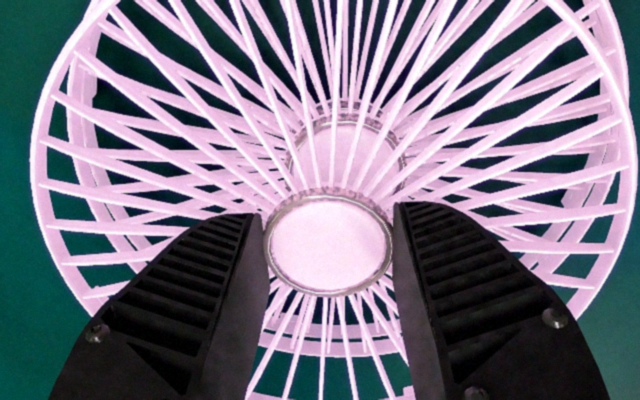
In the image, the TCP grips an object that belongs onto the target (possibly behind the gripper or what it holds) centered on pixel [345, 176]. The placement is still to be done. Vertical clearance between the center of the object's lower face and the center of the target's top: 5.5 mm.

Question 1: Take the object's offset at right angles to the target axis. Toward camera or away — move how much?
9.4 mm toward the camera.

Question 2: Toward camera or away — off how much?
9.4 mm away from the camera.

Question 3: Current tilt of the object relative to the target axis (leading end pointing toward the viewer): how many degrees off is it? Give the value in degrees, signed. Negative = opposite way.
1

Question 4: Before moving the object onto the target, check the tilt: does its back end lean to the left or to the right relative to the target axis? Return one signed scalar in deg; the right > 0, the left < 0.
-1
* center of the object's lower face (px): x=329, y=219
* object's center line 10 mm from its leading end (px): x=328, y=244
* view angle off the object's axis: 36°
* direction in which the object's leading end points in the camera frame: [0.03, -0.55, 0.83]
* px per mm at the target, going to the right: 4.0
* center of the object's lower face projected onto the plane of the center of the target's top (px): x=329, y=208
